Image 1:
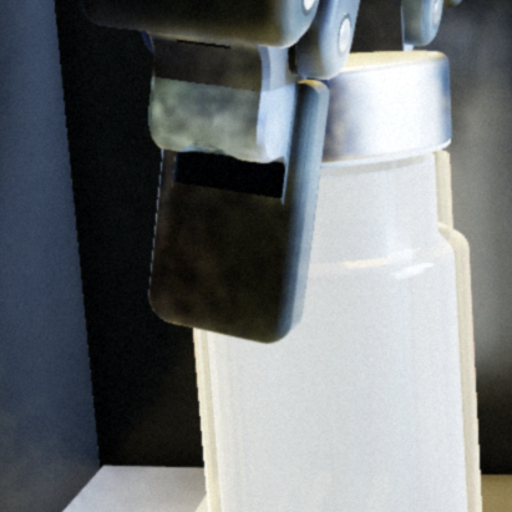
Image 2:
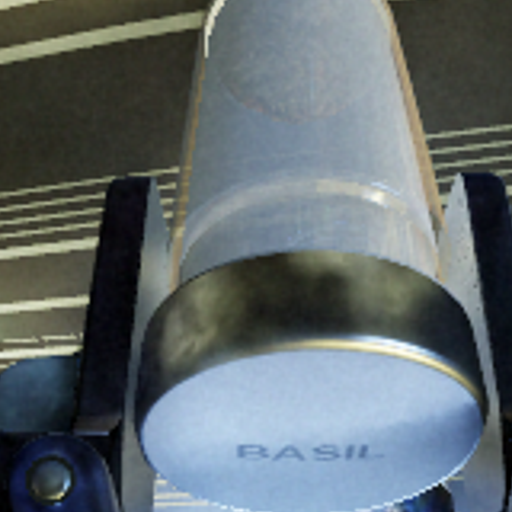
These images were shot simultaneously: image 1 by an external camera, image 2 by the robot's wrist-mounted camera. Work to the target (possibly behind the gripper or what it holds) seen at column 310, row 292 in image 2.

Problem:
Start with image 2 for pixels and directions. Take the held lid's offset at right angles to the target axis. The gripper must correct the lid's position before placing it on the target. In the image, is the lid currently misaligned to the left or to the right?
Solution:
To the left
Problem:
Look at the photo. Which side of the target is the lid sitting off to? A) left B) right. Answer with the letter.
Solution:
A
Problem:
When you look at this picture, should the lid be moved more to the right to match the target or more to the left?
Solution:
right
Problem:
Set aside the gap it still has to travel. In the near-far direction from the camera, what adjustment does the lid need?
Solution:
Move it farther from the camera.
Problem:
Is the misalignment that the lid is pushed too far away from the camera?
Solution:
No
